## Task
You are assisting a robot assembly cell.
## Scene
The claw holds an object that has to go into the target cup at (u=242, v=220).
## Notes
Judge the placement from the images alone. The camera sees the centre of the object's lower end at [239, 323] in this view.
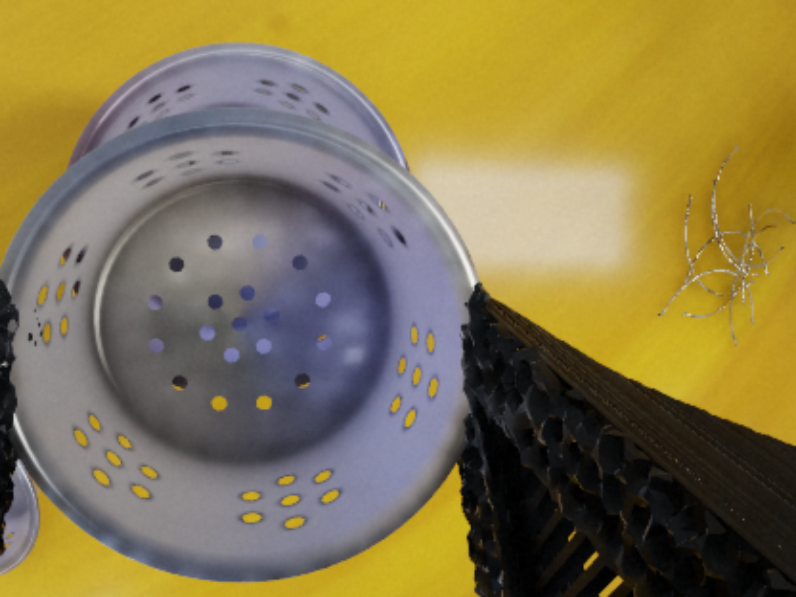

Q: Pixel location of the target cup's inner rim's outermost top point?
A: [242, 54]
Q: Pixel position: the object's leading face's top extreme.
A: [239, 175]
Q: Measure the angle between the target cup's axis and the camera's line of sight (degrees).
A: 4
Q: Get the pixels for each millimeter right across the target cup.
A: 5.0
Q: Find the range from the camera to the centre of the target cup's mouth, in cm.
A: 12.9 cm
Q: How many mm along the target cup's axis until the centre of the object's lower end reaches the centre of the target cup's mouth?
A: Unclear when looking along the axis: probably 0 to 13 mm. A look from the side would settle it.
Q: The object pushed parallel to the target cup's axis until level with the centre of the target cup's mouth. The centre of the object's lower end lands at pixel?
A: [238, 320]
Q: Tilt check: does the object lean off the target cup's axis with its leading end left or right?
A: Right
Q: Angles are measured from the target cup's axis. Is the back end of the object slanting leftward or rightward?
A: It slants leftward.
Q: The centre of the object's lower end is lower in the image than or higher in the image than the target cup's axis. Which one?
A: Lower
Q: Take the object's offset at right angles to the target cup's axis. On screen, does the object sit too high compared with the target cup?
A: No
